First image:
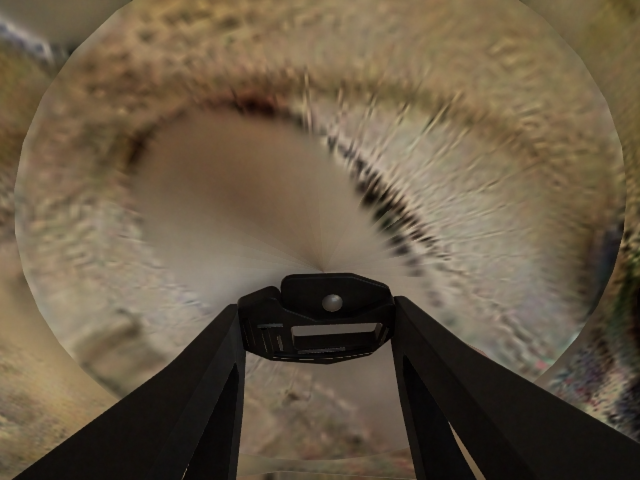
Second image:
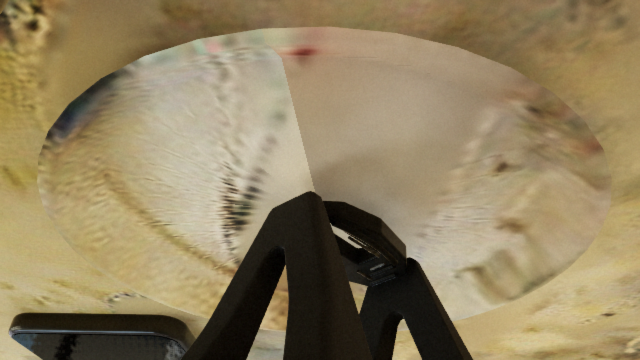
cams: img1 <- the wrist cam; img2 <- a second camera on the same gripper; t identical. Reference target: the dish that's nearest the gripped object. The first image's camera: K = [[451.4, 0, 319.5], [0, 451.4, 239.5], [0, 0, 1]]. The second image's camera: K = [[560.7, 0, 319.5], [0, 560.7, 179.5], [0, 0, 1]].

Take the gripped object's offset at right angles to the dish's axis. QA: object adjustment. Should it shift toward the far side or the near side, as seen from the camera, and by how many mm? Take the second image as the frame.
Far side, 4 mm
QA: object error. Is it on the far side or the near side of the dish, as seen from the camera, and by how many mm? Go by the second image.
Near side, 4 mm
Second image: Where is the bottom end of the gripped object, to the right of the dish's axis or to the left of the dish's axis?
Right
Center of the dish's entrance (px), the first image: [321, 289]
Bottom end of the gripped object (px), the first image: [317, 314]
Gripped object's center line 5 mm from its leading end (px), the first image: [318, 327]
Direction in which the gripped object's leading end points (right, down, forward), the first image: [-0.05, -0.54, 0.84]
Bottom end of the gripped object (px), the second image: [344, 237]
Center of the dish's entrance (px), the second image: [323, 237]
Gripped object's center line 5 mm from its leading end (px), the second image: [343, 253]
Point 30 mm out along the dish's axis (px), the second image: [317, 344]
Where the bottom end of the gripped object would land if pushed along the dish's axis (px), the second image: [344, 231]
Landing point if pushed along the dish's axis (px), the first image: [317, 309]
